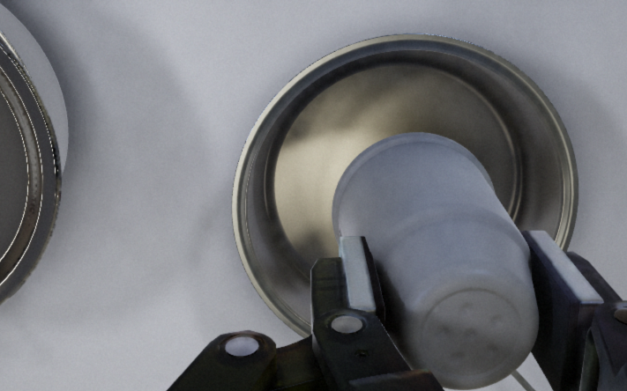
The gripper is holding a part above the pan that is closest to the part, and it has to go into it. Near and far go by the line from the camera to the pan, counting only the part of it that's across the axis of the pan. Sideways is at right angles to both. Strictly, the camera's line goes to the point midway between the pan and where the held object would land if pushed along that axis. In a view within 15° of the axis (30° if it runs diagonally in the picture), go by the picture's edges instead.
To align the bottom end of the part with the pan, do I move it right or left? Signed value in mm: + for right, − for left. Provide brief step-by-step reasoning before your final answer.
Leading end at (411, 209), pan at (405, 211)
Gap along the axis ≈ 1.9 mm
Pushed straight in, it lands at (410, 207)
Its miss has a component of 6.2 px right
Scale that way ≈ 3.52 px/mm
Offset = 6.2 / 3.52 = 1.8 mm
Answer: -1.8

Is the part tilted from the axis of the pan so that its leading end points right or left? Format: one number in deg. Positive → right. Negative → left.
1

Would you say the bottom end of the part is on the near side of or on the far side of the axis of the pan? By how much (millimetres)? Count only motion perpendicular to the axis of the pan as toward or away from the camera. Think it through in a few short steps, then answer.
Leading end at (411, 209), pan at (405, 211)
Gap along the axis ≈ 1.9 mm
Pushed straight in, it lands at (410, 207)
Its miss has a component of 1.0 px to the near side
Scale that way ≈ 3.27 px/mm
Offset = 1.0 / 3.27 = 0.3 mm
Answer: near side, 0.3 mm

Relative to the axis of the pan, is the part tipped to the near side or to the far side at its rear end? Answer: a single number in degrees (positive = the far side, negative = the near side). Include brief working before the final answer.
If it were straight, the part would be seen about 21° from end-on
It's seen about 22° from end-on
Its rear end leans 22 - 21 = 1° to the far side, so its leading end points to the near side
Answer: 1

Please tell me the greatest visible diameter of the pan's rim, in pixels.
330 px

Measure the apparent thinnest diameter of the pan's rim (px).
306 px

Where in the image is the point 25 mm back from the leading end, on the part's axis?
(427, 243)

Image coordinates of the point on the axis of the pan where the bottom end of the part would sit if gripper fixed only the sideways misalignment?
(406, 213)

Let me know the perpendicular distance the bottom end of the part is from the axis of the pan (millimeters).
1.8 mm
